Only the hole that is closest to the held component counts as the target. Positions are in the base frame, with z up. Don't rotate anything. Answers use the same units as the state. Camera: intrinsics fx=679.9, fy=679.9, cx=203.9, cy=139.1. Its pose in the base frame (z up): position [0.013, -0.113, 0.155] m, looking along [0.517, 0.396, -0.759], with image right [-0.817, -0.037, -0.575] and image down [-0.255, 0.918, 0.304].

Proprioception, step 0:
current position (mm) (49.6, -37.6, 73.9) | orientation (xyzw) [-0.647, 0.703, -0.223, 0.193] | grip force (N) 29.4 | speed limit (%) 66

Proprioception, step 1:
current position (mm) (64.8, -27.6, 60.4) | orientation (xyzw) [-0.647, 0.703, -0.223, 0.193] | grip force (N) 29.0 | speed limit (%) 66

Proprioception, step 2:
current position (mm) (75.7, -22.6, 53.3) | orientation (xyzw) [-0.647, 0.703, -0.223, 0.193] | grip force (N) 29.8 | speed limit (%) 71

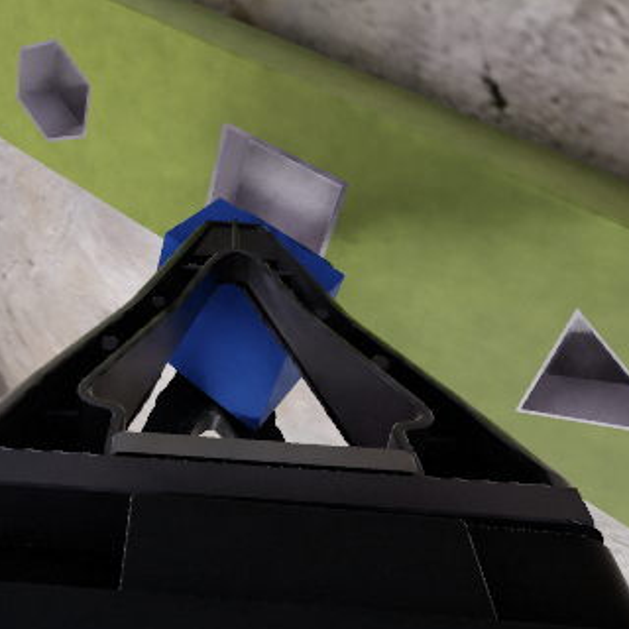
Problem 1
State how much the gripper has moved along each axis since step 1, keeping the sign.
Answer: (10.9, 5.0, -7.1)

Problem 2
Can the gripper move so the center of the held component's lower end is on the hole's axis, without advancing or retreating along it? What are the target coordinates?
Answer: (87.8, -28.4, 53.3)
